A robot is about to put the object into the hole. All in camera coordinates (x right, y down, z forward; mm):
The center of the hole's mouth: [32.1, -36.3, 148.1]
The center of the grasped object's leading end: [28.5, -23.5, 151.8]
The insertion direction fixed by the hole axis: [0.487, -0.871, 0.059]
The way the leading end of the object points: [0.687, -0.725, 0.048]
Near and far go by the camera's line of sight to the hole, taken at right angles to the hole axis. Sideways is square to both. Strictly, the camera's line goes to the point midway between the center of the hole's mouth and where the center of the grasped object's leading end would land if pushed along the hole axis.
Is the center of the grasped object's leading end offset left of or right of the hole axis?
Right
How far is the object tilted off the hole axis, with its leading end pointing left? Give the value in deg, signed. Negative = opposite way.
-14.2
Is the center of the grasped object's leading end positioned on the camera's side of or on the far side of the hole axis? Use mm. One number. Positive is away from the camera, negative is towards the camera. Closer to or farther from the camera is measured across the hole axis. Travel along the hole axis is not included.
4.8
